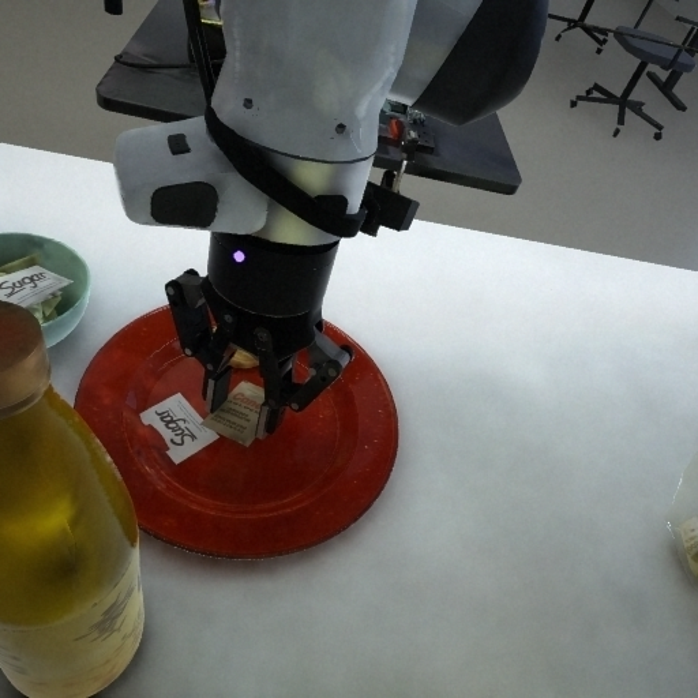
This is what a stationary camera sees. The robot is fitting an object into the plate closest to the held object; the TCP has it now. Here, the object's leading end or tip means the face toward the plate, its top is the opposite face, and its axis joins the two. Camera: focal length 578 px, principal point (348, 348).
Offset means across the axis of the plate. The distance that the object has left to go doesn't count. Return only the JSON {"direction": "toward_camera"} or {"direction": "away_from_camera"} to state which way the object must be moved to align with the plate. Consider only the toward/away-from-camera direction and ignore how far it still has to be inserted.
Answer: {"direction": "away_from_camera"}
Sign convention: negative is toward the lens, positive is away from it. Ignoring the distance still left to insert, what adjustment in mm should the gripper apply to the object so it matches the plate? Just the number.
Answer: 22.4
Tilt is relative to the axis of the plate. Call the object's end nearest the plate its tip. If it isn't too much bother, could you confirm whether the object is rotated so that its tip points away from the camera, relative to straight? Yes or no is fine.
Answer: No
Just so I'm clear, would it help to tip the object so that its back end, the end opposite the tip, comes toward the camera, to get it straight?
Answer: Yes
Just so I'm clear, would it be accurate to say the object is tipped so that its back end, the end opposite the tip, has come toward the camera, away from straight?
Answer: No
